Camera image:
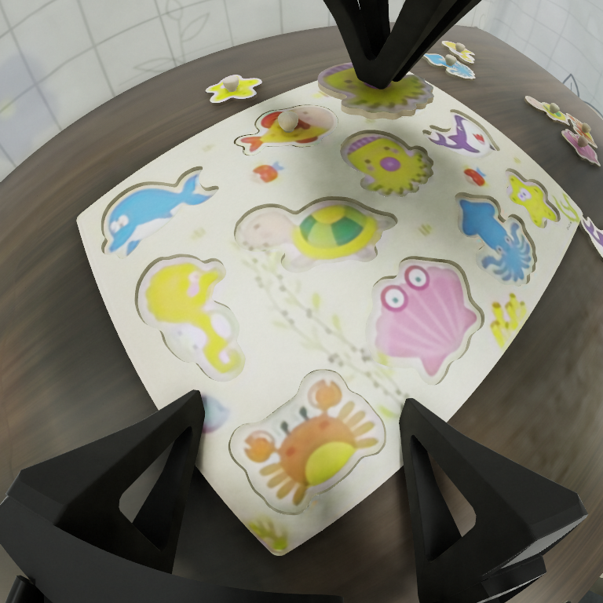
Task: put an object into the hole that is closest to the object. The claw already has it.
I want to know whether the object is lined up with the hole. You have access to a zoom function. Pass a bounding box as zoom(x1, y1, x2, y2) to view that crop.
zoom(260, 20, 520, 280)
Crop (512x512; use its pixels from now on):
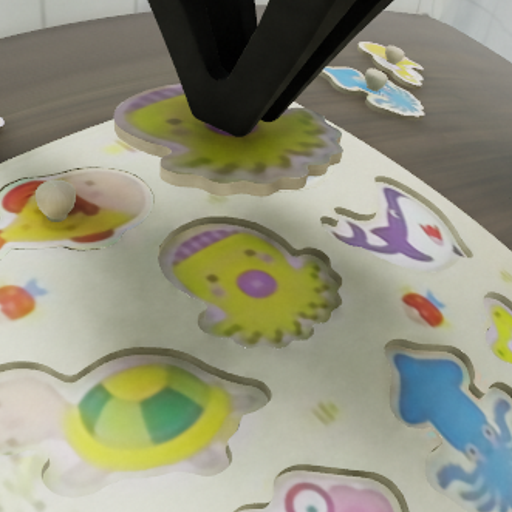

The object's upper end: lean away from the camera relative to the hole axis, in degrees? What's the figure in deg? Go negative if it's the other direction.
1

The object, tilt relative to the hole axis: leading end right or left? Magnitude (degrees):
Right, 4°

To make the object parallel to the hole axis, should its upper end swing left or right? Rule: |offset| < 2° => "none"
Right

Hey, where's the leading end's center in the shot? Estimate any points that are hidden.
(229, 137)

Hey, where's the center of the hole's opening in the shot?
(254, 276)

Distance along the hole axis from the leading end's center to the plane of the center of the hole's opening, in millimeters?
47.4 mm

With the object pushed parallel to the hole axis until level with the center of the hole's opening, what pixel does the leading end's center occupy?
(204, 266)

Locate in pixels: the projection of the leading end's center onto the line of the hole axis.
(291, 149)

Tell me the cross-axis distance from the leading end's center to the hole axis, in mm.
16.0 mm
